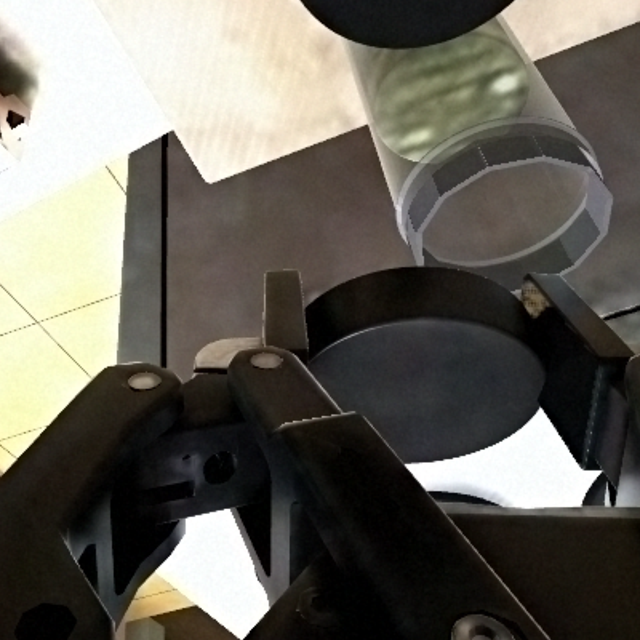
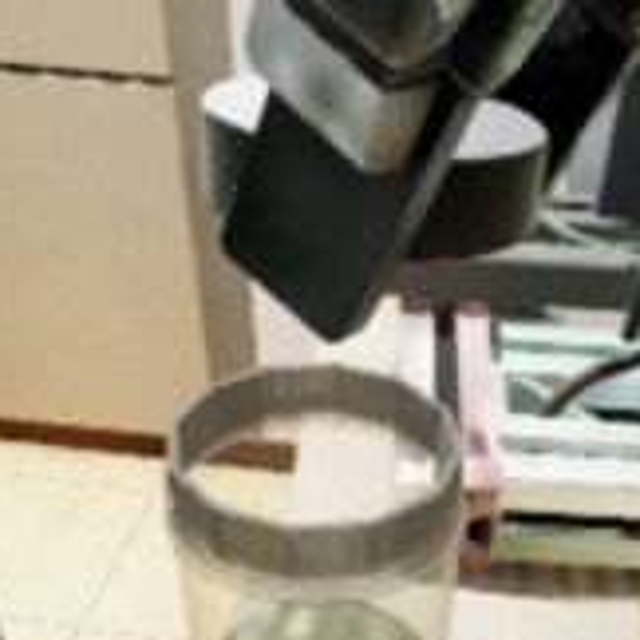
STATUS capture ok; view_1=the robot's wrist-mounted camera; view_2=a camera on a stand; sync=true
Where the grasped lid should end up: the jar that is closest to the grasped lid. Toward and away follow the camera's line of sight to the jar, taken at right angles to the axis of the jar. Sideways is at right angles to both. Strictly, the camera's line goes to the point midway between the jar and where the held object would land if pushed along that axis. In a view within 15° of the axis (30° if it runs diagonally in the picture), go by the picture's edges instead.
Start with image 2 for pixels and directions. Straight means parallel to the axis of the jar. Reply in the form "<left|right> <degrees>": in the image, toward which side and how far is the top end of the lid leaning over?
right 2

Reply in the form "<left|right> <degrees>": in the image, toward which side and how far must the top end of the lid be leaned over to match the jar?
left 2

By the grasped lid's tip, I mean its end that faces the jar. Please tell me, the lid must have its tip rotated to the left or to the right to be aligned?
To the right.

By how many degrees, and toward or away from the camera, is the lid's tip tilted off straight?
5 degrees, toward the camera.

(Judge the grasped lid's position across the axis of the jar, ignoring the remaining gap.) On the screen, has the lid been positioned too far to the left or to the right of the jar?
It has been positioned too far to the right.

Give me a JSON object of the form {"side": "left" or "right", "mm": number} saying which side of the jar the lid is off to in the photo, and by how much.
{"side": "right", "mm": 8}

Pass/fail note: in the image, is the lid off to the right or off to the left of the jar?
Off to the right

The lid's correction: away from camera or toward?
Toward the camera.

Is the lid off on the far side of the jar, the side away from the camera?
Yes

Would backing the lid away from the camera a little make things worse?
Yes
